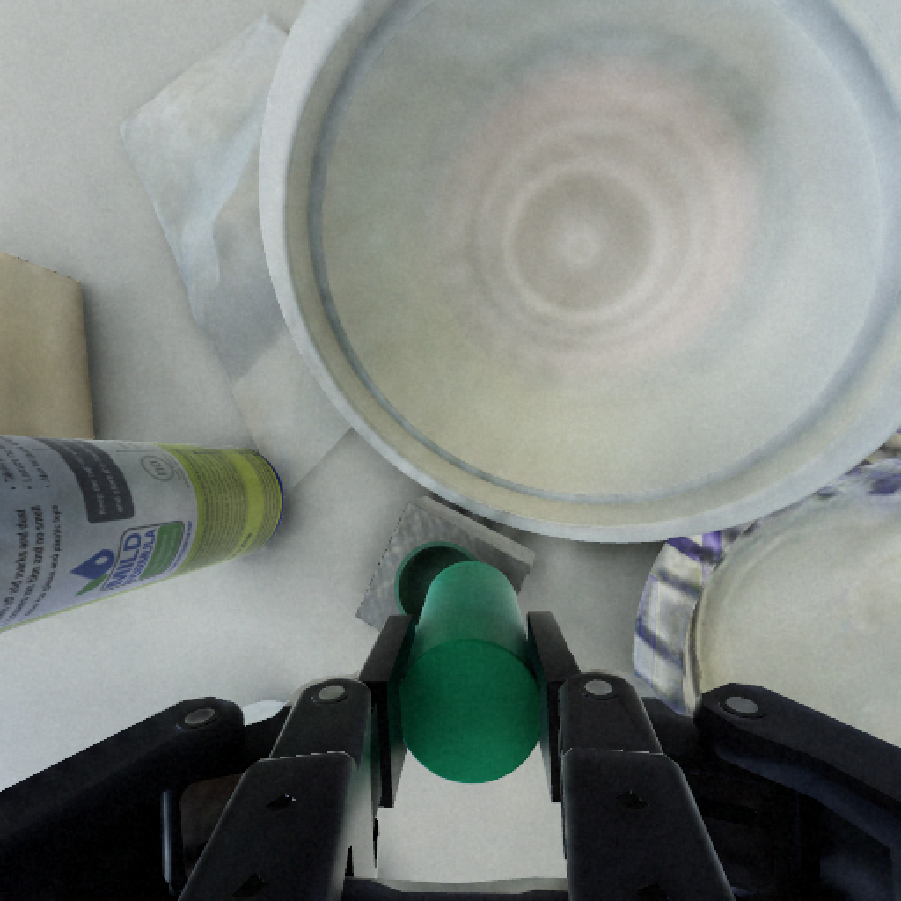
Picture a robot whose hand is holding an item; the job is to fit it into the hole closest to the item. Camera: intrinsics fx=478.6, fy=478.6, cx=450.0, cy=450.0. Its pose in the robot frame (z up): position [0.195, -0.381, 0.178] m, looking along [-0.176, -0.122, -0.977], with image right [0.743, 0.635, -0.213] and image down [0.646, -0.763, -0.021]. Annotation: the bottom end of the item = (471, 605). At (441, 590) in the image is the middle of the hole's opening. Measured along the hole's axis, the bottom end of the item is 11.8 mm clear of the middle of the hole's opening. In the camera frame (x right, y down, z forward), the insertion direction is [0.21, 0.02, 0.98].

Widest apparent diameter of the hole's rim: 91 px
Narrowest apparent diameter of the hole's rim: 85 px
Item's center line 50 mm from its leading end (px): (470, 688)
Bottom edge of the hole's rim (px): (441, 635)
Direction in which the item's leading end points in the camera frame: [0.05, -0.03, 1.00]
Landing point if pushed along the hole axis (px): (477, 595)
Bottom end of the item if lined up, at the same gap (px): (432, 600)
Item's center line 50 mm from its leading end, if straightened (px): (432, 673)
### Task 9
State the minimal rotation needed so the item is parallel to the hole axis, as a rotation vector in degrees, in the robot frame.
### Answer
[4, -9, 0]
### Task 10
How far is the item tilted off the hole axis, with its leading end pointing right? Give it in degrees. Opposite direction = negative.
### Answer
-10
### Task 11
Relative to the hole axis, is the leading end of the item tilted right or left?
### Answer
Left
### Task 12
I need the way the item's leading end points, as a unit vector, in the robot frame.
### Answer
[-0.16, -0.07, -0.98]
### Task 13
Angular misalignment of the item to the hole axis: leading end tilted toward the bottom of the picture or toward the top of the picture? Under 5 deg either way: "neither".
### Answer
neither
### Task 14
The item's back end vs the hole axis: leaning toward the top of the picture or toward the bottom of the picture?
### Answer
Down
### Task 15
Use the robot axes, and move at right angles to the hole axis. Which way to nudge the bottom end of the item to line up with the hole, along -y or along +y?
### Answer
-y
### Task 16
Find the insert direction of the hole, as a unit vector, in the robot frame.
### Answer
[0.00, 0.00, -1.00]
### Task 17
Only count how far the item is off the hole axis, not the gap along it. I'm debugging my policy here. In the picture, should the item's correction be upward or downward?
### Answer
Upward
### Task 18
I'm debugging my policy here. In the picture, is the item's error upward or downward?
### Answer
Downward
